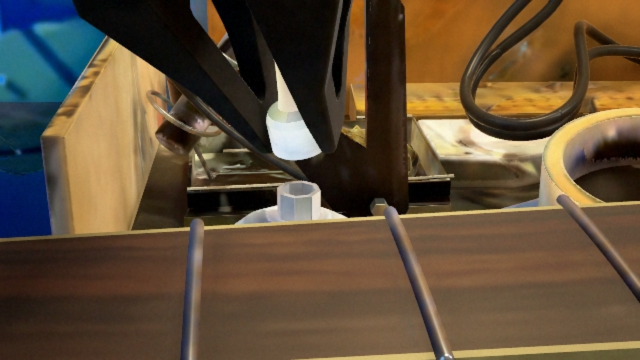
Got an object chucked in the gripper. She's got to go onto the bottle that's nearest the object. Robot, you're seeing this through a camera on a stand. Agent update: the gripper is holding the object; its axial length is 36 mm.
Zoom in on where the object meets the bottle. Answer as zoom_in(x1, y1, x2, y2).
zoom_in(210, 90, 360, 240)
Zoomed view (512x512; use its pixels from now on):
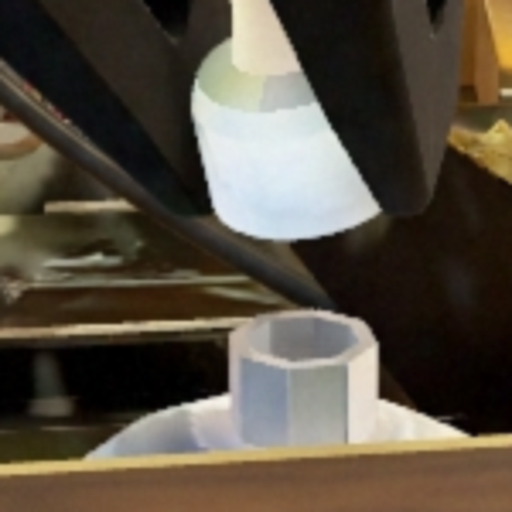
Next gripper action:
Swing the object's top 10° to the right and 11° away from the viewer, pivoting on its lower end. Move the object 2.7 mm toward the viewer. Then slide it straight on.
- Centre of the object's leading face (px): [310, 183]
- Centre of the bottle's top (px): [303, 338]
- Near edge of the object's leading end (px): [313, 237]
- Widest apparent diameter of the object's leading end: 199 px
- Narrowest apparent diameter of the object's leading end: 104 px
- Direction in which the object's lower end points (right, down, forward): [0.16, 0.81, 0.56]
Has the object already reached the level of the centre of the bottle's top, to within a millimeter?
No
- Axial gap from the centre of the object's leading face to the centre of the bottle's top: 12.7 mm
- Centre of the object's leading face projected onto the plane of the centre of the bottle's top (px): [310, 324]
